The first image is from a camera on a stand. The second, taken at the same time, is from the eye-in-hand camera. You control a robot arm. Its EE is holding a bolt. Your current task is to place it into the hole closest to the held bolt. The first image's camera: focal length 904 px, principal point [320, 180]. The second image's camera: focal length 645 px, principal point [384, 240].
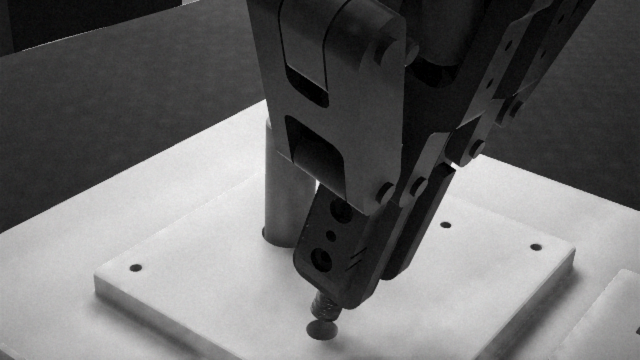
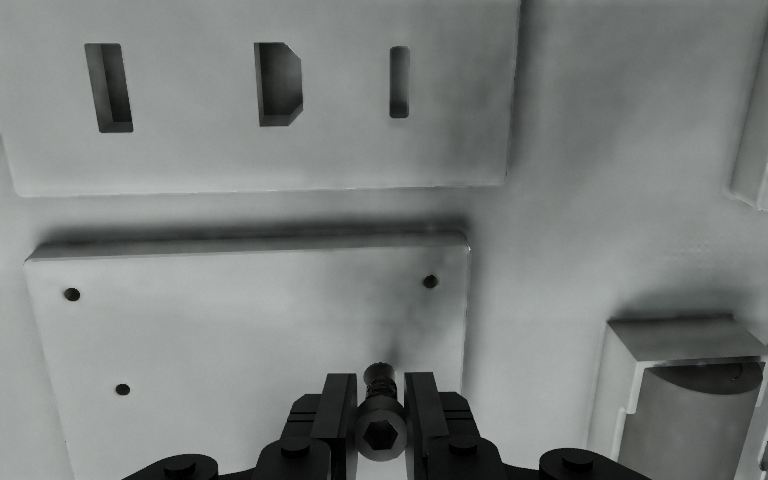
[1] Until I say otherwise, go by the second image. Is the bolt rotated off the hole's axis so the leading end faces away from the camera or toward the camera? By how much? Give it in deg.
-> 16.5° away
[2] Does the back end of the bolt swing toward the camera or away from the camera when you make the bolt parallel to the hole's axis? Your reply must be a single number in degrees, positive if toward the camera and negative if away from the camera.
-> -16.5
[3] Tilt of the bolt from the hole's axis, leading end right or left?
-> Right
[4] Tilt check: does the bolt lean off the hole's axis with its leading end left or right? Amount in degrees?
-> 3.5° right
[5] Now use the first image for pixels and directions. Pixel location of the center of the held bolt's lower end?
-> [324, 311]
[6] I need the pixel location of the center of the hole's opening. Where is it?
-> [322, 329]
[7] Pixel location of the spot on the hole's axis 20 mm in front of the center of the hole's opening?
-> [325, 272]
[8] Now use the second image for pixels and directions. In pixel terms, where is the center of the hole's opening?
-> [379, 376]
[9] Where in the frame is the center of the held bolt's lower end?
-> [381, 389]
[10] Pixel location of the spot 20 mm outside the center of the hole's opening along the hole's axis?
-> [386, 424]
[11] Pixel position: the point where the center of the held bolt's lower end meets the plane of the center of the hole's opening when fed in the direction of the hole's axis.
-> [379, 375]
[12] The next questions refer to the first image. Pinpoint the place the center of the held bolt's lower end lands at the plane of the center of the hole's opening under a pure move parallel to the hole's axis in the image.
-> [323, 329]
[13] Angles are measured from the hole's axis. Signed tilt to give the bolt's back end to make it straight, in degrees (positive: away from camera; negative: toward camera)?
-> +4.7°
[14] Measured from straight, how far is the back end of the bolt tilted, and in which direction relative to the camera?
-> 4.7°, toward the camera
